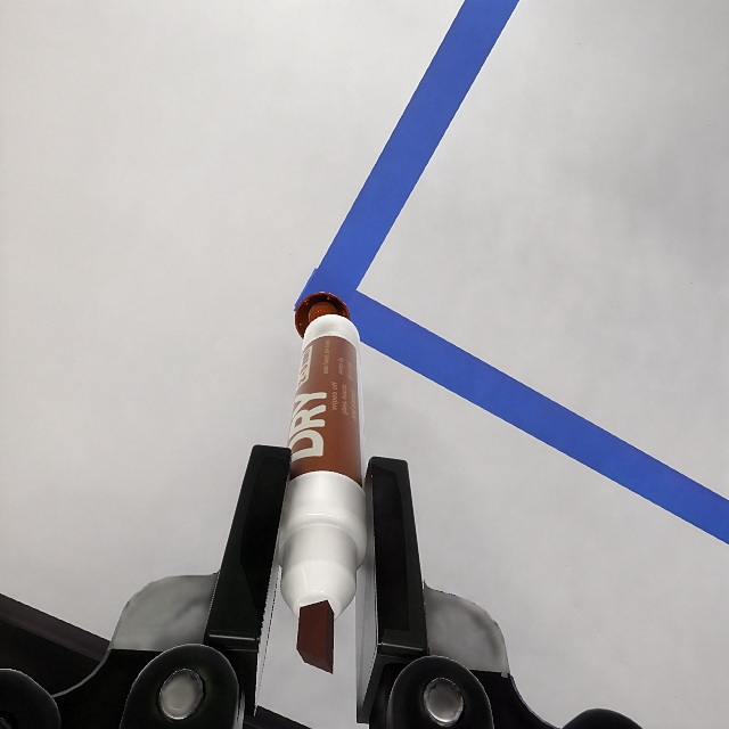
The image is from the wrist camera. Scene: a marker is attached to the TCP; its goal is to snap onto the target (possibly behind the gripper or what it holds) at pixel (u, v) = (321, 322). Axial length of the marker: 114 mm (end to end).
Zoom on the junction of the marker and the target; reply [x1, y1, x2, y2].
[260, 290, 380, 410]
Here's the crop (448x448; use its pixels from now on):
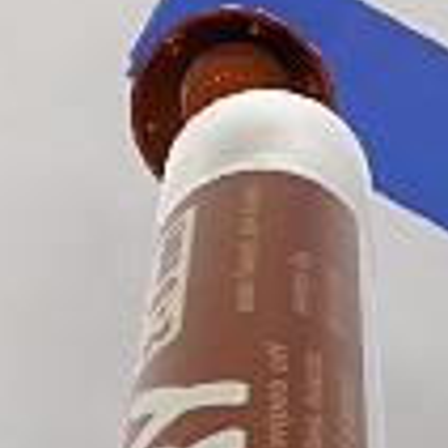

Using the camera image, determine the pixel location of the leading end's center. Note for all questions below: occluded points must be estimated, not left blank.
(267, 186)

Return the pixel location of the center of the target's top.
(230, 118)

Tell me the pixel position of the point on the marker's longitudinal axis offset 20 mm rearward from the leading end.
(262, 288)

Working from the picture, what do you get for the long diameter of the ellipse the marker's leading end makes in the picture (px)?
206

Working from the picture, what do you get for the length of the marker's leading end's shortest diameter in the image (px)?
190

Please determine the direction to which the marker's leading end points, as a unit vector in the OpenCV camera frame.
[-0.03, -0.43, 0.90]

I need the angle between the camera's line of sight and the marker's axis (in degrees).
23.0

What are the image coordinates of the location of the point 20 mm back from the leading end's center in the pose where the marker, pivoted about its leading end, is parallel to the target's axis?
(262, 230)

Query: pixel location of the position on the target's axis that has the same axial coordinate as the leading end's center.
(225, 135)

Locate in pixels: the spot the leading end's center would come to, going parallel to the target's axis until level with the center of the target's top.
(269, 166)

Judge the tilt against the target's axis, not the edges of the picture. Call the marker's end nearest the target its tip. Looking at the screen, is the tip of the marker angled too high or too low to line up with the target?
Too high

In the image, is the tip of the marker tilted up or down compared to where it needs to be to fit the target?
up

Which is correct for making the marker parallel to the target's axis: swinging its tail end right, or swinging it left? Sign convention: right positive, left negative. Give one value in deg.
0.2

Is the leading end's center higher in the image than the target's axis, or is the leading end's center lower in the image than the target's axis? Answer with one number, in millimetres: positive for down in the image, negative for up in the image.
4.4

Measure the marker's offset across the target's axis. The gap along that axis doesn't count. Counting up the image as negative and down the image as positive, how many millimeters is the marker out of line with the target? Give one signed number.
+4.4 mm
